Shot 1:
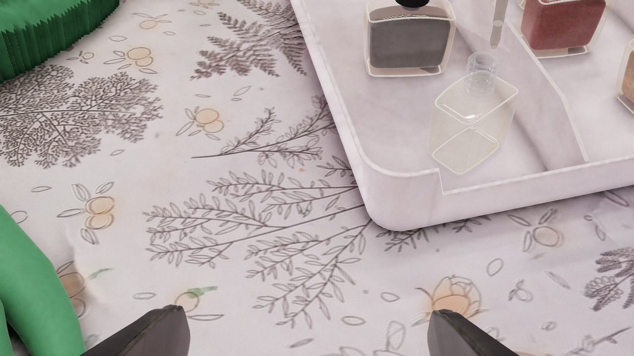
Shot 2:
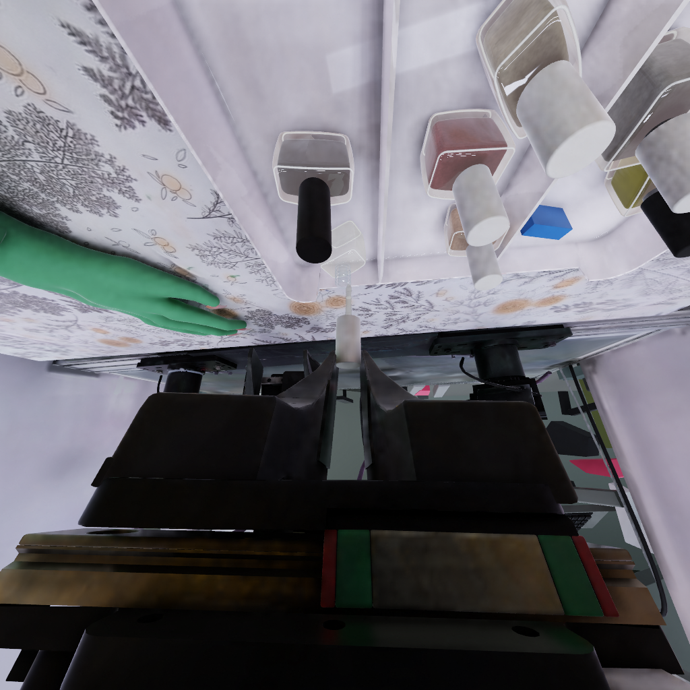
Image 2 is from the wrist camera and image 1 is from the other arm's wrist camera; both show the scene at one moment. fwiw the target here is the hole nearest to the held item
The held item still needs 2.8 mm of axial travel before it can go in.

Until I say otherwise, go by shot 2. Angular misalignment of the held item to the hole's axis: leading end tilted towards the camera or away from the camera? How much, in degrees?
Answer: away, 1°
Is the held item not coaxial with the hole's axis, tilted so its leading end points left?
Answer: no
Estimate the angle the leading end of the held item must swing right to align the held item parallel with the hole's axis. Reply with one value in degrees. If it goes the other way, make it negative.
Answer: -2
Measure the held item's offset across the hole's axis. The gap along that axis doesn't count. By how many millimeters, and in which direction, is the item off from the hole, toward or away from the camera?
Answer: 3.0 mm toward the camera
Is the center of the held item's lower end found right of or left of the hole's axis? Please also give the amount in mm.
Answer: right, 3.9 mm
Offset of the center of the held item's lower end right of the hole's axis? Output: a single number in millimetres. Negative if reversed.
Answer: +3.9
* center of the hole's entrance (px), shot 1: (484, 59)
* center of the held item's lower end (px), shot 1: (493, 47)
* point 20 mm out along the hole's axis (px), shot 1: (494, 11)
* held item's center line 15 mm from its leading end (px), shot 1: (500, 10)
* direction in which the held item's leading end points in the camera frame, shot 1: [0.05, 0.67, 0.74]
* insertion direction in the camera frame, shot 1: [0.02, 0.67, 0.74]
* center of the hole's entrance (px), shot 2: (343, 284)
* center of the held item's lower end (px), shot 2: (348, 285)
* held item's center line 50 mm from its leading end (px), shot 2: (348, 354)
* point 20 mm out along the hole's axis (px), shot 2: (343, 309)
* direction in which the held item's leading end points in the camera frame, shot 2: [0.01, -0.93, 0.36]
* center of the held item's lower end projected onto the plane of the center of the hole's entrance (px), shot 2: (348, 281)
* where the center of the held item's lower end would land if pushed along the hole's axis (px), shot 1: (492, 53)
